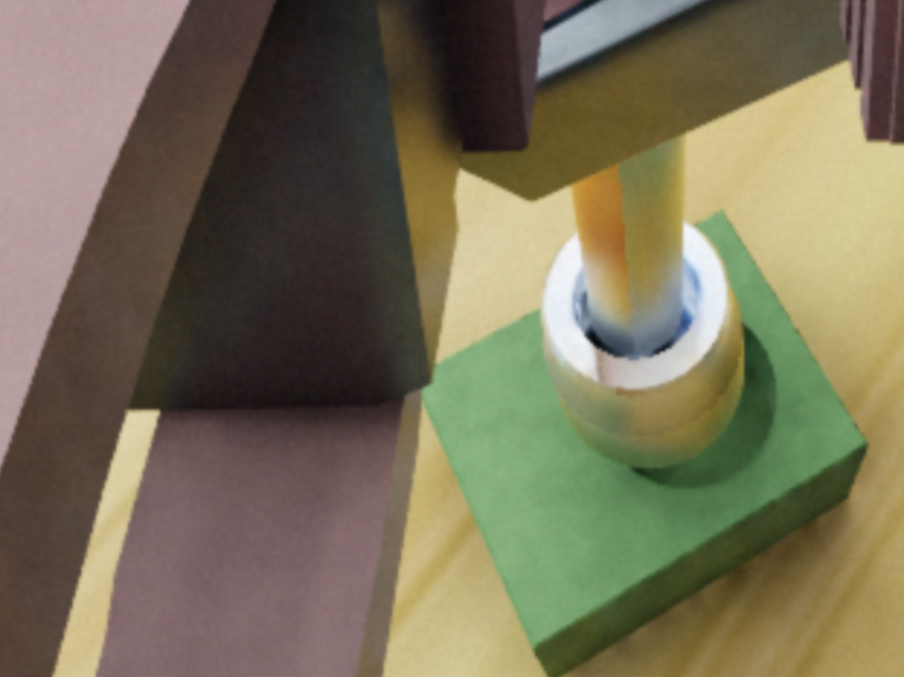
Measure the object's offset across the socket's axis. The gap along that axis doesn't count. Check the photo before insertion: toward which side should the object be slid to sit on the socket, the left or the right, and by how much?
The right, 5.8 mm
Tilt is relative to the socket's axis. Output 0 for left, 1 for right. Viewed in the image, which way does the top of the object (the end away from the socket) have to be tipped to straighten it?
1
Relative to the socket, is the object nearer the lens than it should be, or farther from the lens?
Nearer
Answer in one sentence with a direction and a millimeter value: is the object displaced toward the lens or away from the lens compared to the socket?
It is displaced 1.5 mm toward the lens.
